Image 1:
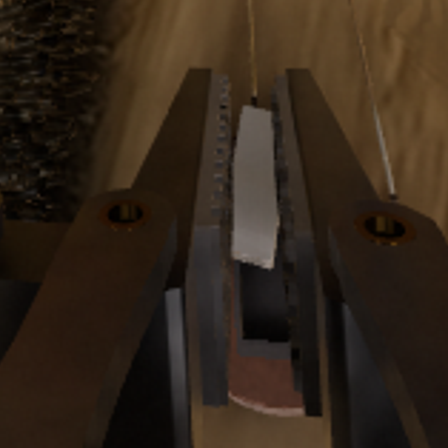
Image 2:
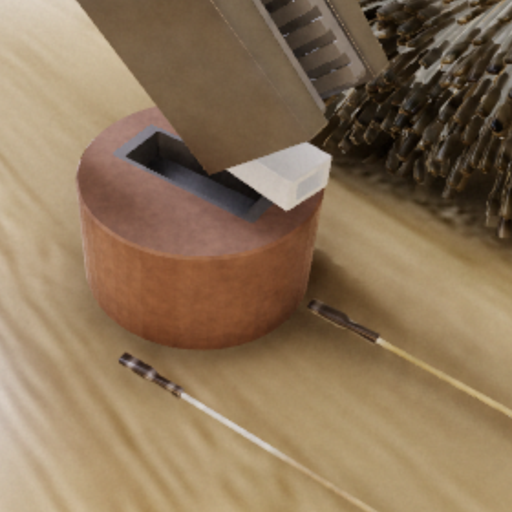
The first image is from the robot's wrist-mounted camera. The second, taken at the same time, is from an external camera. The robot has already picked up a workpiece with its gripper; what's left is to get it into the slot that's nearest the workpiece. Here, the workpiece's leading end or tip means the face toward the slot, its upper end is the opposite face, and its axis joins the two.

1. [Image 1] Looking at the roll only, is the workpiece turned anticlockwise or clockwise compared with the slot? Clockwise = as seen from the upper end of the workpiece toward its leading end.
Clockwise
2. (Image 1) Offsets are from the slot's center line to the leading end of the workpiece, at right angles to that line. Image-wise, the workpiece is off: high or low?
High
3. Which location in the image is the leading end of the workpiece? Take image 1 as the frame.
[257, 187]
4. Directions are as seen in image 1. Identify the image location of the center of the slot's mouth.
[265, 255]
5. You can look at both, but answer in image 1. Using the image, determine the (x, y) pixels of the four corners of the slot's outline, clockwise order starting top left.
[236, 179], [287, 180], [300, 343], [241, 338]
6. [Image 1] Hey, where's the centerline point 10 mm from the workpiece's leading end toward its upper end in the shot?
[256, 172]
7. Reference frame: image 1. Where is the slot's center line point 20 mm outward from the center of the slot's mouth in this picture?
[261, 230]
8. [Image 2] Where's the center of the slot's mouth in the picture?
[197, 169]
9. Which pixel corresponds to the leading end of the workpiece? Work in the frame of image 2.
[249, 160]
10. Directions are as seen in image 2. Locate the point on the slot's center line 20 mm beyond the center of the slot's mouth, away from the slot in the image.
[200, 79]
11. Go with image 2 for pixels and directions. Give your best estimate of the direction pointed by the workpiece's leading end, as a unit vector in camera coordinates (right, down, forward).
[0.10, 0.73, 0.68]
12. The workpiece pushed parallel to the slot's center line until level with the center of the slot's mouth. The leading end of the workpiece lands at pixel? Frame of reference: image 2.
[246, 189]
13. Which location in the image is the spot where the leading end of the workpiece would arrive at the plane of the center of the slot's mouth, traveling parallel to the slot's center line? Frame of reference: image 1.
[258, 196]
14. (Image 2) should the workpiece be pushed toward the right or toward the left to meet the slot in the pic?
toward the left
